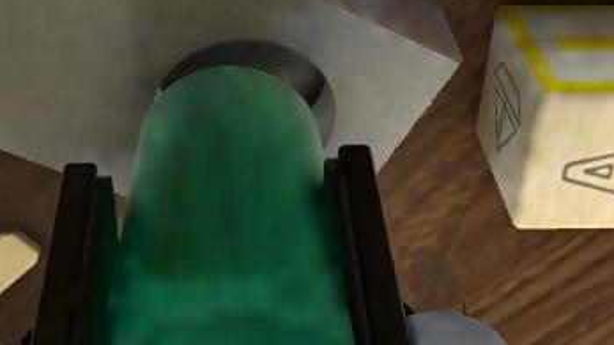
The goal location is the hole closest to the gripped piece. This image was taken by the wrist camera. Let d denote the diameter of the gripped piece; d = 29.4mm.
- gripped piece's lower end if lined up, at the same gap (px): (245, 138)
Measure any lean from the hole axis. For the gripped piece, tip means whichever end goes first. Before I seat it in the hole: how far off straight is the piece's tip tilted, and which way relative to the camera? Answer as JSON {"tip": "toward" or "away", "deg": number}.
{"tip": "away", "deg": 9}
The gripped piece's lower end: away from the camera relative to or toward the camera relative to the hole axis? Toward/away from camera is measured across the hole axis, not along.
away
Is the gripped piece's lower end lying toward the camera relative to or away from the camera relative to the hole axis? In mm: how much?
away, 1 mm
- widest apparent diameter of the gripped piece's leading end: 181 px
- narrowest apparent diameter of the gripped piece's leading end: 160 px
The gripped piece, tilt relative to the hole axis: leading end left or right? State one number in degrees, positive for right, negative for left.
0
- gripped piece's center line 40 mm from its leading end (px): (231, 305)
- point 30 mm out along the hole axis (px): (250, 245)
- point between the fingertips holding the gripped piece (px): (230, 219)
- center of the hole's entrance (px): (244, 117)
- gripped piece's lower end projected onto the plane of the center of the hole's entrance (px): (229, 125)
